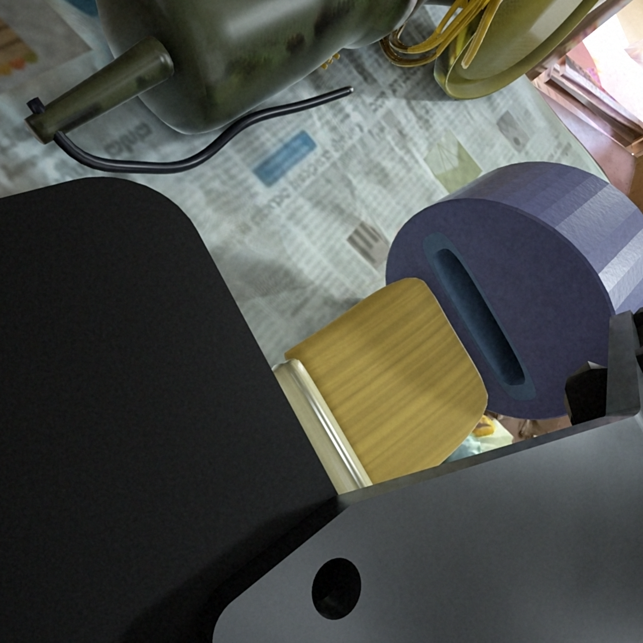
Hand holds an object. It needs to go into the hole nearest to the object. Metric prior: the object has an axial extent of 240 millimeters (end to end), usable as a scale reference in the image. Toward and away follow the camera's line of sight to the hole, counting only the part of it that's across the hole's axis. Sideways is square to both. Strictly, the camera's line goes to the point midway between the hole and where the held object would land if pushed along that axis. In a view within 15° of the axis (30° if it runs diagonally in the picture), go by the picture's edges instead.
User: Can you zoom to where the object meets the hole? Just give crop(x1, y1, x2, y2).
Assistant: crop(300, 150, 610, 460)
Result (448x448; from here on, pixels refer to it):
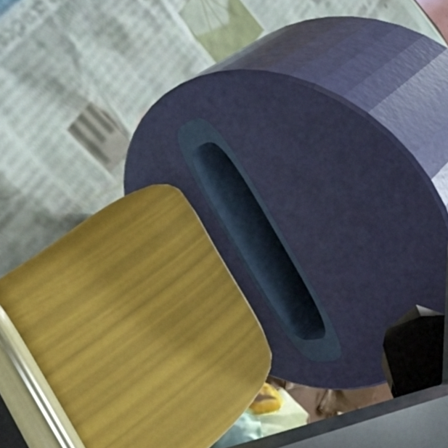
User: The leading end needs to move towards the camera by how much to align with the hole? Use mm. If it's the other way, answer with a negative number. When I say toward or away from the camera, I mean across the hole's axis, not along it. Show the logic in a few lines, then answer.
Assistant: Leading end at (226, 269), hole at (258, 243)
Gap along the axis ≈ 14.3 mm
Pushed straight in, it lands at (257, 243)
Its miss has a component of 0.3 px further from the camera
Scale that way ≈ 2.8 px/mm
Offset = 0.3 / 2.8 = 0.1 mm
=> 0.1
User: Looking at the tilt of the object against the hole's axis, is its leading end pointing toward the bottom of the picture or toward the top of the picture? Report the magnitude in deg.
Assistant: 3° down
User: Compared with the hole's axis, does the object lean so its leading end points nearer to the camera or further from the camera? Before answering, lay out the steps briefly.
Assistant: If it were straight, the object would be seen about 47° from end-on
It's seen about 51° from end-on
Its rear end leans 51 - 47 = 4° further from the camera, so its leading end points nearer to the camera
=> nearer
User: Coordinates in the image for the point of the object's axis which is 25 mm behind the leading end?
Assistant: (159, 320)
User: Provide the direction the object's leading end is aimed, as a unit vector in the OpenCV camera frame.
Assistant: [0.77, -0.46, 0.43]
